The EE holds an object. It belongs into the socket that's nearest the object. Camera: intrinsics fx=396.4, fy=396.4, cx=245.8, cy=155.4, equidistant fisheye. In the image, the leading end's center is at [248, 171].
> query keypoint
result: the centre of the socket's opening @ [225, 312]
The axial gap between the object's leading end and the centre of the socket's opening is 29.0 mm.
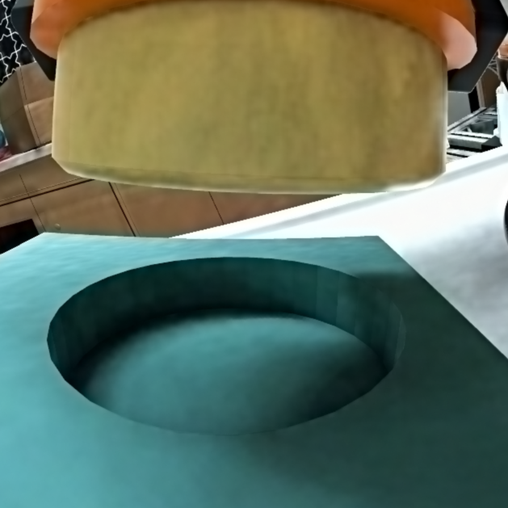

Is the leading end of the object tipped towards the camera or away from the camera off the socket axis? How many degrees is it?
towards, 2.5°

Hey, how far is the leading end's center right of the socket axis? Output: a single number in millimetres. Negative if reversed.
4.8

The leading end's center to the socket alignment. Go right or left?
left

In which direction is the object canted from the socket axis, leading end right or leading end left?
left

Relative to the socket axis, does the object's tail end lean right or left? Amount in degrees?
right, 2.9°
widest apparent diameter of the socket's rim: 356 px
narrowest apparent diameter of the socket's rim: 178 px
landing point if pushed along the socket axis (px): [249, 316]

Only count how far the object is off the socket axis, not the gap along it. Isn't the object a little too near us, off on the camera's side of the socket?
Yes
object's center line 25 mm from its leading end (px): [253, 36]
